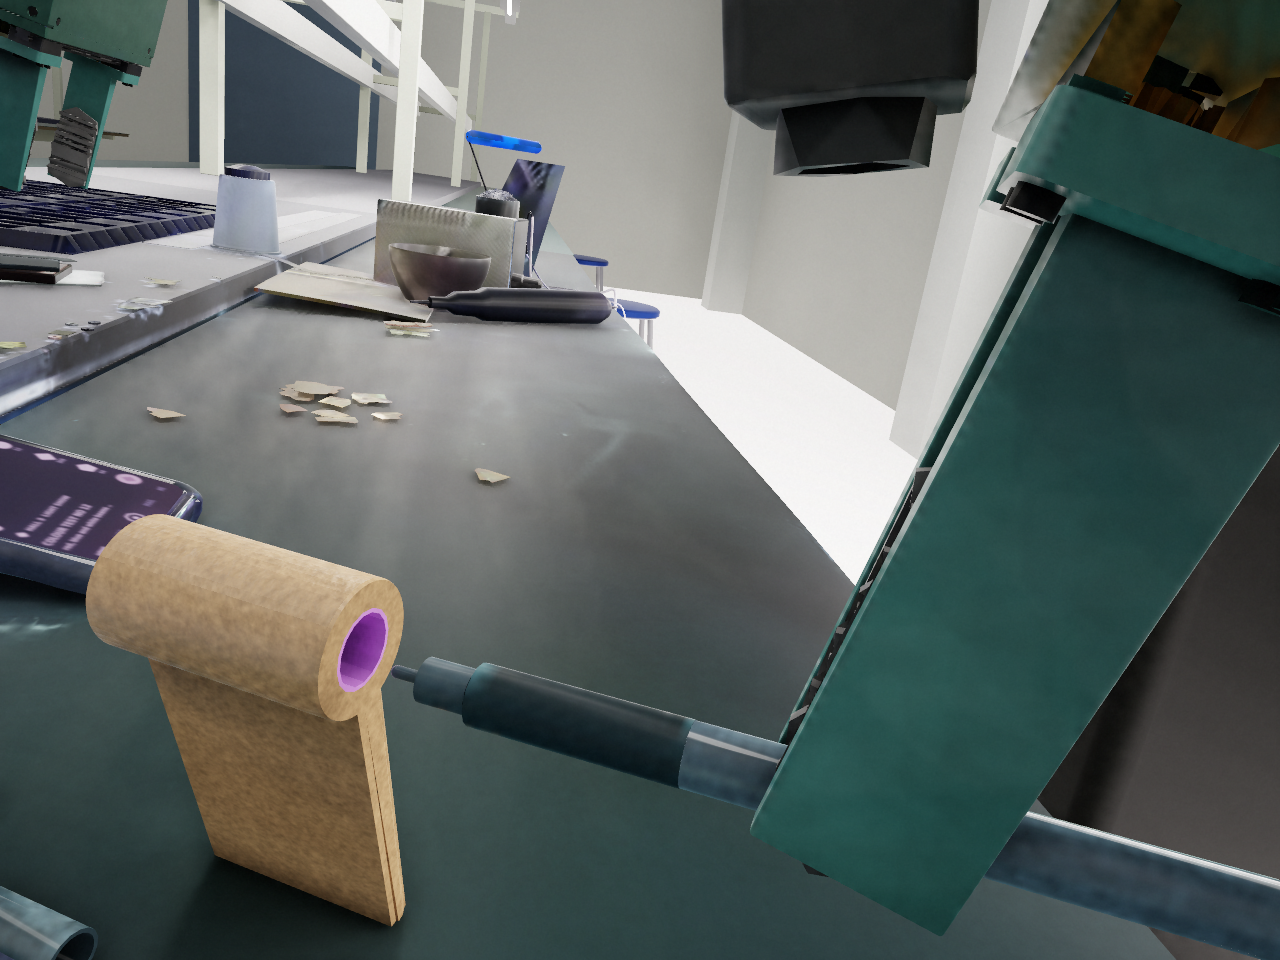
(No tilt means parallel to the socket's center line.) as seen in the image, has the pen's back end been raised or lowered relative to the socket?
it's been raised.
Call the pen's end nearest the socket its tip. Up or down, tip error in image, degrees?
Down 2°
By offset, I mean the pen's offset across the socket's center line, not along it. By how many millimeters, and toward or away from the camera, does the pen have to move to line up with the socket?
1.5 mm away from the camera.
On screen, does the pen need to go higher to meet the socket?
Yes
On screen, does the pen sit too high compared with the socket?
No
